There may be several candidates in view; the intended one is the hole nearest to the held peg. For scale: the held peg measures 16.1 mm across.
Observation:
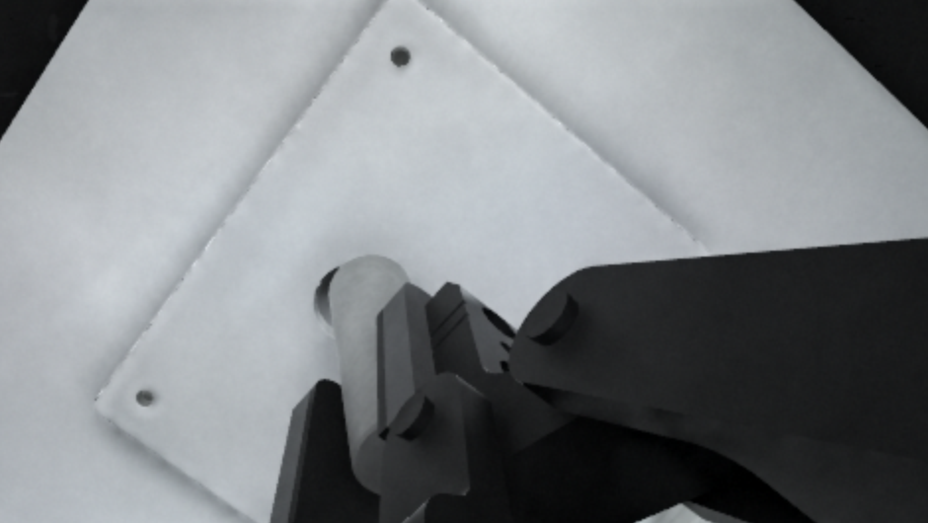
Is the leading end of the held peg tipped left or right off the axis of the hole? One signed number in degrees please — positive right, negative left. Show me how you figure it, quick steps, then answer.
Leading end at (369, 291)
10 mm back along its center line: (375, 317)
If it were straight, that would be at (368, 301)
The difference has a component of 6.7 px right
At about 5.44 px/mm, that's 6.7 / 5.44 = 1.2 mm
Its back end leans asin(1.2 / 10) = 7° that way, so its leading end points left
Final answer: -7
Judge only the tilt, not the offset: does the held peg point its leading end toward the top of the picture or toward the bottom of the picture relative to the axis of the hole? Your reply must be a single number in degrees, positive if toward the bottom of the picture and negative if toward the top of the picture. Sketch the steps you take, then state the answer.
Leading end at (369, 291)
10 mm back along its center line: (375, 317)
If it were straight, that would be at (368, 301)
The difference has a component of 16.5 px toward the bottom of the picture
At about 5.33 px/mm, that's 16.5 / 5.33 = 3.1 mm
Its back end leans asin(3.1 / 10) = 18° that way, so its leading end points toward the top of the picture
Final answer: -18
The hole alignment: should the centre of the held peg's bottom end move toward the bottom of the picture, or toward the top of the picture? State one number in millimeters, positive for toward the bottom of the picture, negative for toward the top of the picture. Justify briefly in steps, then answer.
Leading end at (369, 291), hole at (354, 304)
Gap along the axis ≈ 12.8 mm
Pushed straight in, it lands at (370, 280)
Its miss has a component of 24.6 px toward the top of the picture
Scale that way ≈ 4.62 px/mm
Offset = 24.6 / 4.62 = 5.3 mm
Final answer: 5.3
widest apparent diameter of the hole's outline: 80 px
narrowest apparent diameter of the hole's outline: 78 px
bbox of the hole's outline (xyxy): [314, 264, 394, 343]
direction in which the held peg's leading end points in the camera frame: [-0.11, -0.55, 0.83]
